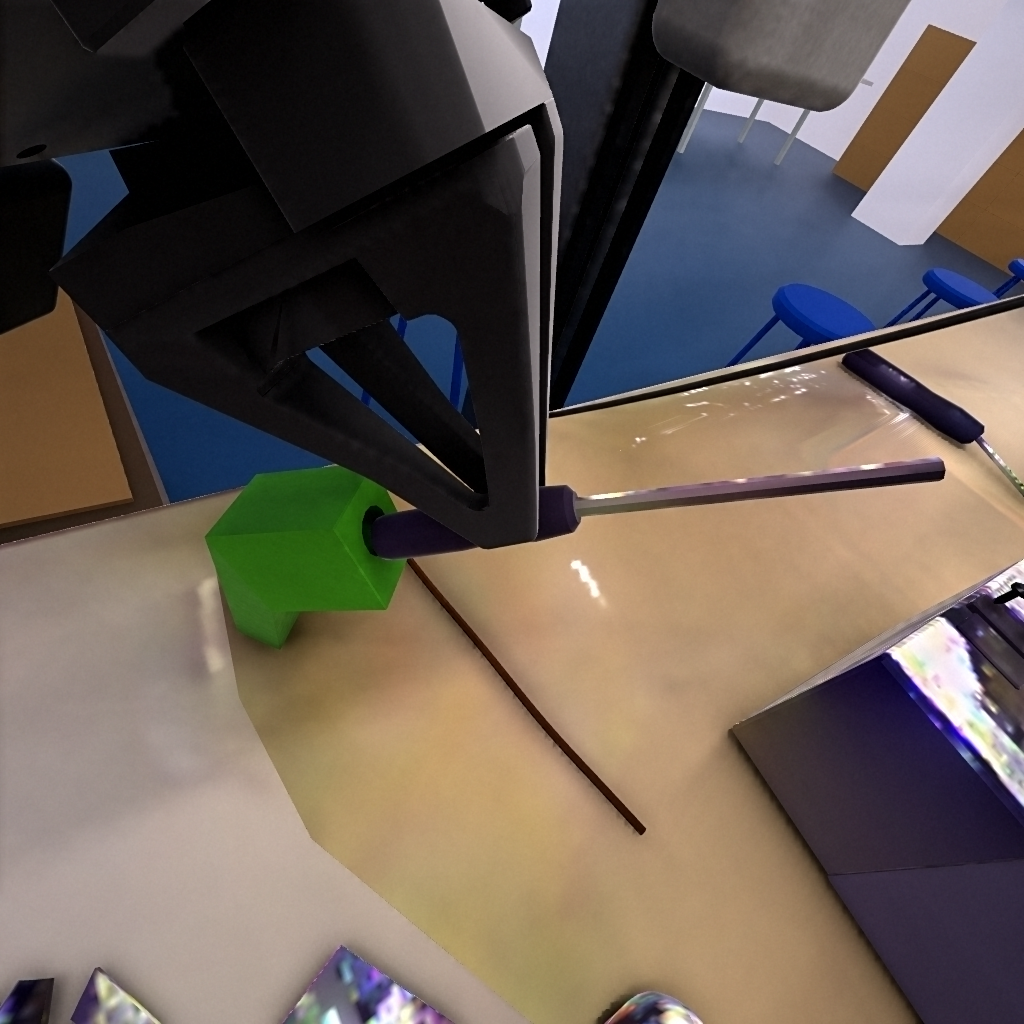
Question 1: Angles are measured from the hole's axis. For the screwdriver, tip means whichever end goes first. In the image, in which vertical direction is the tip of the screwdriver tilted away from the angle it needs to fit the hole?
Down
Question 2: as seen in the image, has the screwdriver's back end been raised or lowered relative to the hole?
it's been raised.
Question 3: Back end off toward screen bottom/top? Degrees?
Toward screen top, 4°
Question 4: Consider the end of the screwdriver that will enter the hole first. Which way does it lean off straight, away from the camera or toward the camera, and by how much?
Away from the camera, 3°
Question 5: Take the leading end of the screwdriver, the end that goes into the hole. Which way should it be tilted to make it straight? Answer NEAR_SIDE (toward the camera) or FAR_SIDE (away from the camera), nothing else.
NEAR_SIDE
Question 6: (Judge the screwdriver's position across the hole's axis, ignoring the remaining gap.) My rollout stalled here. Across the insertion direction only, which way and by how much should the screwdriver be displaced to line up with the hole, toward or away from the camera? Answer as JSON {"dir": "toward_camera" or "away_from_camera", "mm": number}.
{"dir": "away_from_camera", "mm": 2.1}
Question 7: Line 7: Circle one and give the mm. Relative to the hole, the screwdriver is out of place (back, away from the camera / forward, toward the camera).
Forward, toward the camera, 2.1 mm
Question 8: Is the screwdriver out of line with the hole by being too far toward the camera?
Yes
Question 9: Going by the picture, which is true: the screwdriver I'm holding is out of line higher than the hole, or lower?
lower
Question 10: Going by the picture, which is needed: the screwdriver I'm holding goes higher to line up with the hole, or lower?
higher
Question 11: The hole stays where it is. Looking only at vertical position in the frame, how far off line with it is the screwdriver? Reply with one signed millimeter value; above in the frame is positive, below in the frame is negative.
-2.2 mm
